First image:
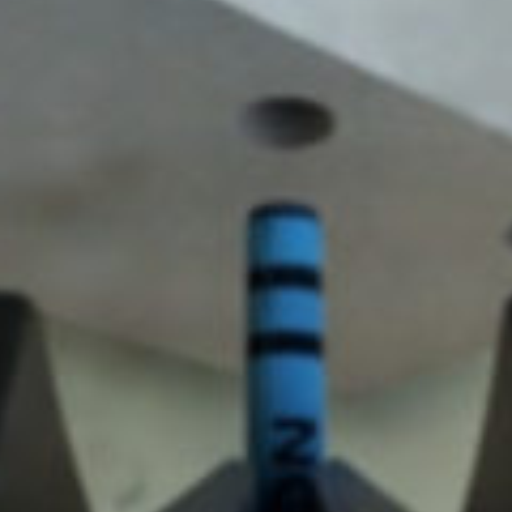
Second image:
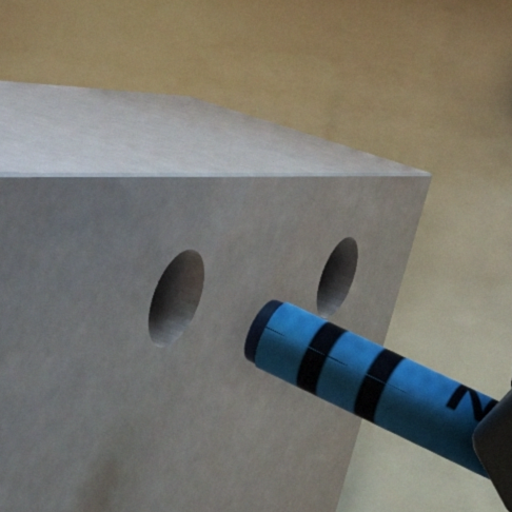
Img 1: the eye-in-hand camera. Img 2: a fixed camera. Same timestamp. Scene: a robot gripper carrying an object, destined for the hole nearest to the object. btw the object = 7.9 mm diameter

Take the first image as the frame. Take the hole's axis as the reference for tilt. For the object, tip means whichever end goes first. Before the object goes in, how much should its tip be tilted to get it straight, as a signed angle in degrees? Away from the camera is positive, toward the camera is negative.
+8°

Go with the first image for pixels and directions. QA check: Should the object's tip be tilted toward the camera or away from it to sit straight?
The tip should be tilted 8° away from the camera.

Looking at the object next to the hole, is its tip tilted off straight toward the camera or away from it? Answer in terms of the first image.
Its tip is tilted off toward the camera.
